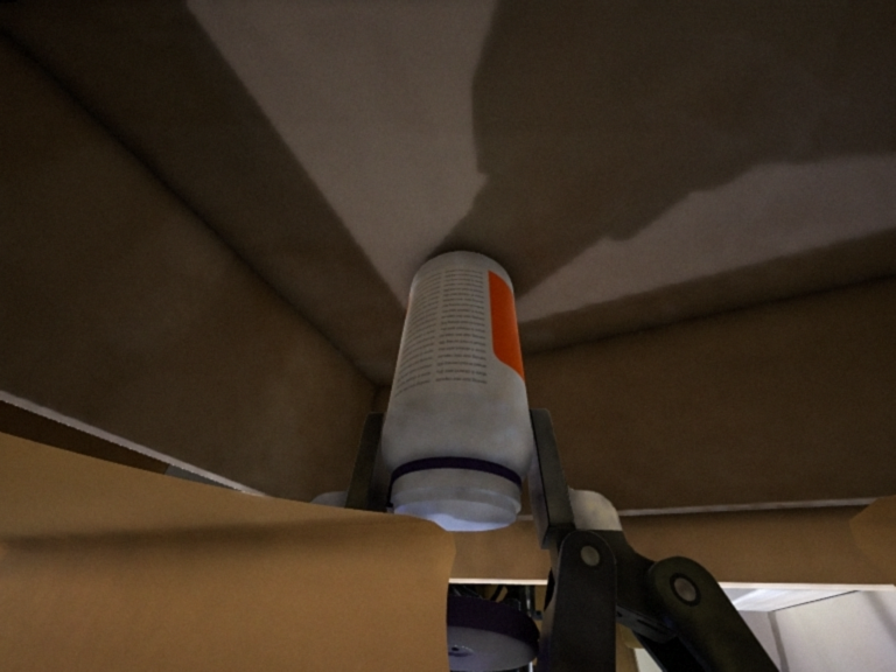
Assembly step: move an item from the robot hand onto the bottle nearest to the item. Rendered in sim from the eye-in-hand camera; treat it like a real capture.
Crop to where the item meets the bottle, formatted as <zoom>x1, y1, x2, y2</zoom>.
<zoom>340, 432, 580, 672</zoom>
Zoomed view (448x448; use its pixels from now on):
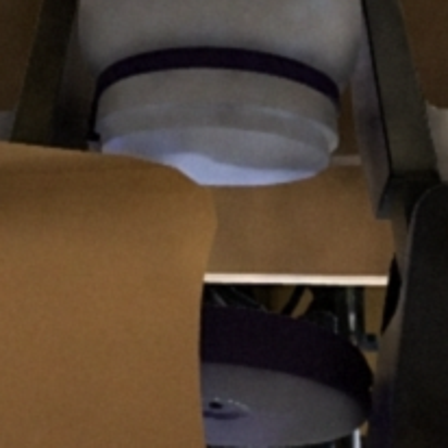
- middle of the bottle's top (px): [214, 161]
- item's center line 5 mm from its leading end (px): [212, 411]
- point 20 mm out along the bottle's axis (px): [208, 330]
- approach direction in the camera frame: [0.05, -0.74, 0.67]
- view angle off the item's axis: 76.2°
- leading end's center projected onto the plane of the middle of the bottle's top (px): [220, 166]
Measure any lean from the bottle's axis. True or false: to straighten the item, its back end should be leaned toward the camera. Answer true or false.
false
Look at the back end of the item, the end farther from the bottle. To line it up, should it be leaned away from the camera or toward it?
Away
